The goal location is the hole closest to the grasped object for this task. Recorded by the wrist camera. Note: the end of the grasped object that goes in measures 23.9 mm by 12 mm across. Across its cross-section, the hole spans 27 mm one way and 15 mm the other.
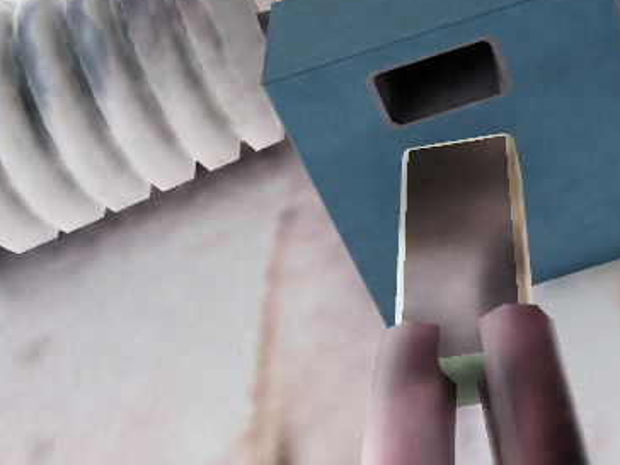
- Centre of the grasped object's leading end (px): [457, 158]
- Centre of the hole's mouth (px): [440, 83]
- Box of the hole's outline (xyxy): [370, 38, 508, 127]
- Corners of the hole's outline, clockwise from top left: [370, 76], [488, 38], [508, 91], [393, 127]
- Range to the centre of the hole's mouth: 23.9 cm
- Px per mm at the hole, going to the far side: 3.7
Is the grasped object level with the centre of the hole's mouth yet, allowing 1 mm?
No
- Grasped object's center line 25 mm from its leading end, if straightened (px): [469, 248]
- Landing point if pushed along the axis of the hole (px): [446, 78]
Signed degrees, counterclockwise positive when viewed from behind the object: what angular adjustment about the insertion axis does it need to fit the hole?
+7
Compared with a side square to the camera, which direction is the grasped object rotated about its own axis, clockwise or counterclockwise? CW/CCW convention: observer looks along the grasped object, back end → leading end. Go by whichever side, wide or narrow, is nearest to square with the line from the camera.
Counterclockwise
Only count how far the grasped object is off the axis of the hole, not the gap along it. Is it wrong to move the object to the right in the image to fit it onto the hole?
Yes
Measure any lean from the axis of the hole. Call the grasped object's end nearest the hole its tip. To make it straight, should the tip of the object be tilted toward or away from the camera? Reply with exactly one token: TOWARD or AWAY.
AWAY
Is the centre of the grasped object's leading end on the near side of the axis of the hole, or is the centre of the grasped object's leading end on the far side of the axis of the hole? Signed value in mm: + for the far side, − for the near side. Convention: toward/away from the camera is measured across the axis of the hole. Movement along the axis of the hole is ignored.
-1.2
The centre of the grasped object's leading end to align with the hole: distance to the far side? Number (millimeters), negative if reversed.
1.2
